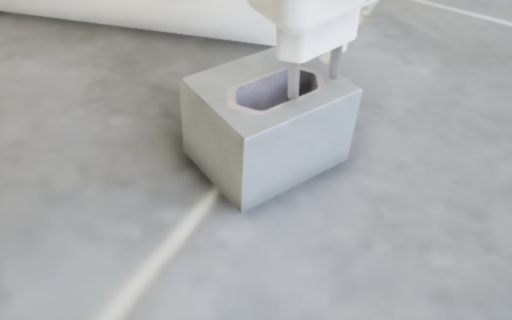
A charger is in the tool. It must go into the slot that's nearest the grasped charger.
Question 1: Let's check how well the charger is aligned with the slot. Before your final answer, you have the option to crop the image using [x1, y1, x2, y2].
[110, 0, 390, 280]
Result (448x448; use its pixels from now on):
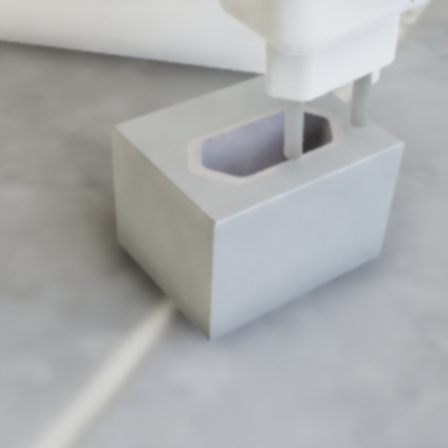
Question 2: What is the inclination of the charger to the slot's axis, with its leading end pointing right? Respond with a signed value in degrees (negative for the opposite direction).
4
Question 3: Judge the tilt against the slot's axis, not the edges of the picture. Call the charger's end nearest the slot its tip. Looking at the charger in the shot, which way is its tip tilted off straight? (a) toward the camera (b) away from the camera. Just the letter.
b
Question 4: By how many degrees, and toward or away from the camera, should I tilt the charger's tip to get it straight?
4 degrees, toward the camera.
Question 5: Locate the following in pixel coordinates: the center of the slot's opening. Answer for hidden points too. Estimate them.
(267, 141)
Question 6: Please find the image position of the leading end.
(326, 137)
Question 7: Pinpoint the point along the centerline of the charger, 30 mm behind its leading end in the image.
(333, 11)
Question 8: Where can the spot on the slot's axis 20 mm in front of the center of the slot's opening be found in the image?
(275, 59)
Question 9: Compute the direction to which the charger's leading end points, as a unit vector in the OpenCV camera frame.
[0.03, 0.70, 0.71]
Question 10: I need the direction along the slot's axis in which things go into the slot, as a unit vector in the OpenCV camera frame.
[-0.05, 0.74, 0.68]
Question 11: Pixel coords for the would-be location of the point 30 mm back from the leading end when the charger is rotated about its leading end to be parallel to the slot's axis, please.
(345, 7)
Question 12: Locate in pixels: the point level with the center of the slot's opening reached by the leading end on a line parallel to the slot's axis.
(325, 144)
